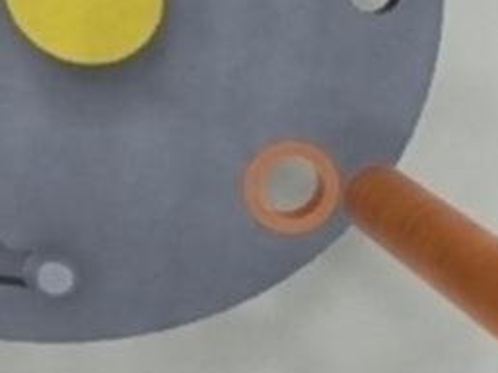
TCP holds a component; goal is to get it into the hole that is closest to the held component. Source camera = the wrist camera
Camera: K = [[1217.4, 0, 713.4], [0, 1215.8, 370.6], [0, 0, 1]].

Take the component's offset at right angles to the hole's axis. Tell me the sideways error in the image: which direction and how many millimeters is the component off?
Right, 3.6 mm
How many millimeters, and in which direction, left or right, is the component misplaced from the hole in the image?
3.6 mm, right
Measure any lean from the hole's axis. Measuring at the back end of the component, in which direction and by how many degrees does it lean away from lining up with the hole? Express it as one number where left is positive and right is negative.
-5°
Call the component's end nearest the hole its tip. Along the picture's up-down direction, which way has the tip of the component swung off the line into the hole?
Upward
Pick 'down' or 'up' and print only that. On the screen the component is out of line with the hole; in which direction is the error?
up
